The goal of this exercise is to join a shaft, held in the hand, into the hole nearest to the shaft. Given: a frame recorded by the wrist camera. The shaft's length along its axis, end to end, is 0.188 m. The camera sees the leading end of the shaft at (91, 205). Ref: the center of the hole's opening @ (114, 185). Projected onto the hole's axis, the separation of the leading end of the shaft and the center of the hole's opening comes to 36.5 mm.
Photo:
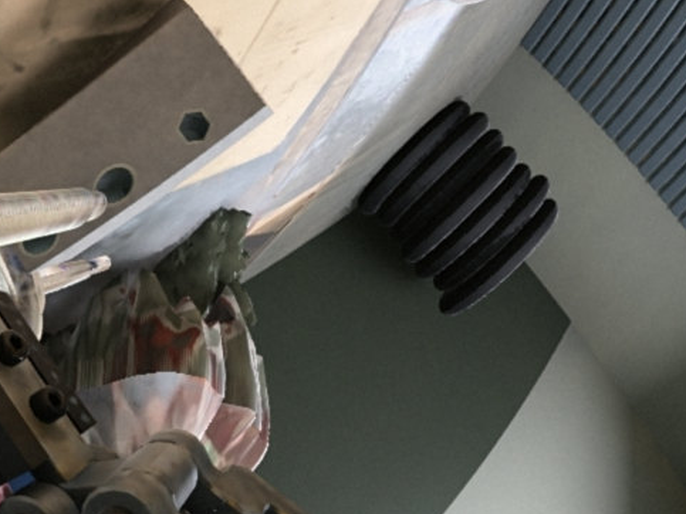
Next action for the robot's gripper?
Move the shaft 6 mm toward the top of the picture and 3 mm to the far side. Then slide it straight in.
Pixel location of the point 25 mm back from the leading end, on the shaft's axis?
(62, 210)
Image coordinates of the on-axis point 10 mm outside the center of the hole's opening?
(106, 186)
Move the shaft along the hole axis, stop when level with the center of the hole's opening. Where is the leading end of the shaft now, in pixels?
(122, 199)
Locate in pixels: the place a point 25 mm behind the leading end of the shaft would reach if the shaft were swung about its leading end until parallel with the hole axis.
(63, 211)
